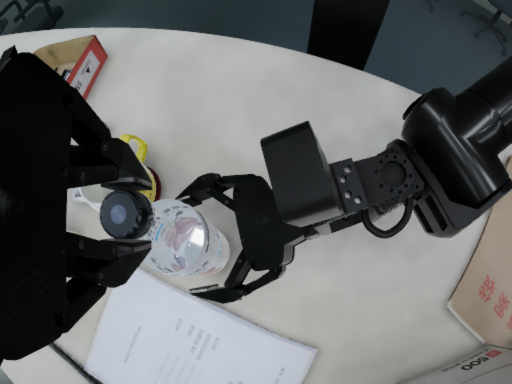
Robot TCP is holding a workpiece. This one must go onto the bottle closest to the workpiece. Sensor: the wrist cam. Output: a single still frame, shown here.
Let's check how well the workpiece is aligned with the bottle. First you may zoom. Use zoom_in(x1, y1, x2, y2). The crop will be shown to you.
zoom_in(100, 180, 200, 280)
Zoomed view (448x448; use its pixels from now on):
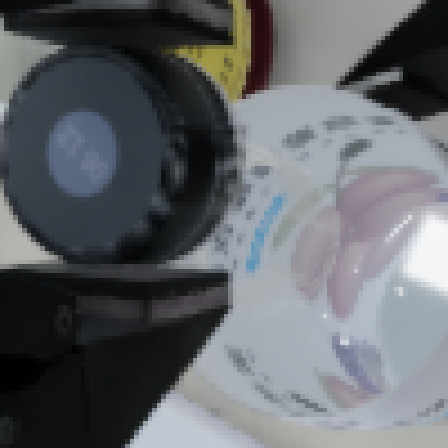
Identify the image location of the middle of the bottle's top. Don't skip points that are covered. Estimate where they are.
x=219, y=213
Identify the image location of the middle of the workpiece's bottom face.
x=150, y=156
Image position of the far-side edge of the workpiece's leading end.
x=68, y=119
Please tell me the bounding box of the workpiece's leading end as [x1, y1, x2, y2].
[62, 50, 246, 264]
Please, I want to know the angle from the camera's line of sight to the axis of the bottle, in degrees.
27.0 degrees
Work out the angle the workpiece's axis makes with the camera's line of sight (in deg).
27.8 degrees
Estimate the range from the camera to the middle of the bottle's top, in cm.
19.3 cm
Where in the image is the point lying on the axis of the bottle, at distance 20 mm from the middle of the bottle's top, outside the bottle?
x=162, y=188
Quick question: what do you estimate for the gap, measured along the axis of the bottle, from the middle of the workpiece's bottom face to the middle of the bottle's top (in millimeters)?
15.8 mm
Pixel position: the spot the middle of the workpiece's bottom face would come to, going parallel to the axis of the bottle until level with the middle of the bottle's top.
x=195, y=178
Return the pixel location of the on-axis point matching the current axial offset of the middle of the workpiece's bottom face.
x=175, y=194
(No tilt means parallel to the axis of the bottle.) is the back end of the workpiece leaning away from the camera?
no
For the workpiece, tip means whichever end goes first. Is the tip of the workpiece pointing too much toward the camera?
No
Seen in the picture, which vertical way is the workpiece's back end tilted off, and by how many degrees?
Down, 10.3°
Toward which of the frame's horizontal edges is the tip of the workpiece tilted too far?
Toward the top edge
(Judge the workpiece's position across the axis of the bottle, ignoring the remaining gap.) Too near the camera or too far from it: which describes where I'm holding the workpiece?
Too far from it.
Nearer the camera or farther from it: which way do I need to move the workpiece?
Nearer the camera.
